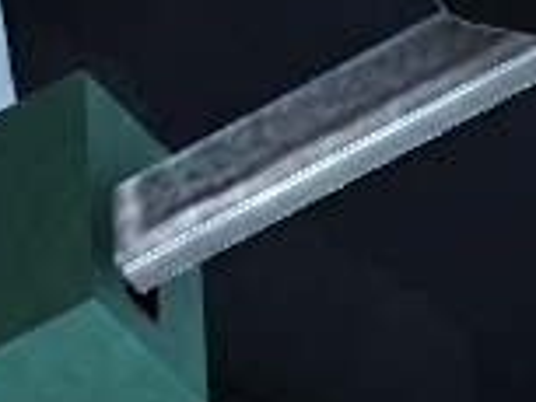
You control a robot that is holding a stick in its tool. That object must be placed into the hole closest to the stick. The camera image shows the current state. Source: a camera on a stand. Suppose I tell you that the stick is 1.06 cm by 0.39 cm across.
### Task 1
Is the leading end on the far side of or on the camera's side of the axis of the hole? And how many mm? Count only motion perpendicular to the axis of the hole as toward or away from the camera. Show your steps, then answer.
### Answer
Leading end at [122, 243], hole at [139, 258]
Gap along the axis ≈ 1.2 mm
Pushed straight in, it lands at [109, 249]
Its miss has a component of 22.1 px towards the camera
Scale that way ≈ 4.94 px/mm
Offset = 22.1 / 4.94 = 4.5 mm
Answer: Camera's side, 4.5 mm
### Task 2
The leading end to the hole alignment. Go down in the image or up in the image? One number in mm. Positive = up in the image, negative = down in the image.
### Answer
-1.8
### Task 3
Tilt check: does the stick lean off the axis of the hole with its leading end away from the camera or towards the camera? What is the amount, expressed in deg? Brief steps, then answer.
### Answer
Leading end at [122, 243]
30 mm back along its center line: [437, 74]
If it were straight, that would be at [433, 81]
The difference has a component of 7.6 px away from the camera
At about 4.53 px/mm, that's 7.6 / 4.53 = 1.7 mm
Its tail end leans asin(1.7 / 30) = 3° that way, so its leading end points towards the camera
Answer: Towards, 3°
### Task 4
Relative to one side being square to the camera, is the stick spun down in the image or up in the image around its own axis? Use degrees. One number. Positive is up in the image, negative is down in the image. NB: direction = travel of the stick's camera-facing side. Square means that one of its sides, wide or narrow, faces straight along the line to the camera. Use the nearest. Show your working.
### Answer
Across its leading end, its midline runs from [108, 227] to [135, 258]
Square to the camera, that would run from [110, 221] to [133, 264]
So it's rolled about 35° down in the image
Answer: -35
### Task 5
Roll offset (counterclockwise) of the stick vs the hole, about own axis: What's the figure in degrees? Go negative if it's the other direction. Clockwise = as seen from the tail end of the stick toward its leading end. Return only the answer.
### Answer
-4
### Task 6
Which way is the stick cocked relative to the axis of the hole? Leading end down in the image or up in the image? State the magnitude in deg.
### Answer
Down, 1°
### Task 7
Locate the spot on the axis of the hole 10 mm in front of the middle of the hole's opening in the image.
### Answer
[241, 206]
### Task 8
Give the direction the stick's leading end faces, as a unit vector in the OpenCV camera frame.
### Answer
[-0.84, 0.44, 0.33]
